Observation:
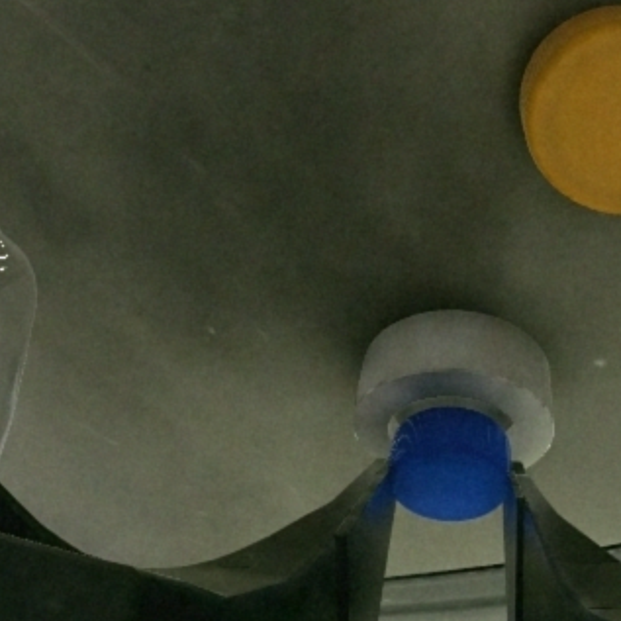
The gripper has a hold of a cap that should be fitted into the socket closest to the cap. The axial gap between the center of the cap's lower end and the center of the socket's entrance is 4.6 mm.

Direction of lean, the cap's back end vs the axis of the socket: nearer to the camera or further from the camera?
nearer
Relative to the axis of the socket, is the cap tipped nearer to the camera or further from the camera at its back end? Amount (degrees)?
nearer, 10.3°
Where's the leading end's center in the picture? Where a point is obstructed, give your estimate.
(451, 449)
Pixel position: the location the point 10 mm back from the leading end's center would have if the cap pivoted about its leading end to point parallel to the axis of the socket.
(449, 483)
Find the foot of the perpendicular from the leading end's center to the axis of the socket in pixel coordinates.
(451, 450)
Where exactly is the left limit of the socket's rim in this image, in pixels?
(387, 432)
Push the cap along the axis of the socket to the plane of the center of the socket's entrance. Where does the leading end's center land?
(451, 435)
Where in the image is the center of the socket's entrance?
(452, 436)
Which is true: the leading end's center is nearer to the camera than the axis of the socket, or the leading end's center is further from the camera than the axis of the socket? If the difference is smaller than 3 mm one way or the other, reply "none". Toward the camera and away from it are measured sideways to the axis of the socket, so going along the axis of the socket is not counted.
none
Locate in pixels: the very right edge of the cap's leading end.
(510, 453)
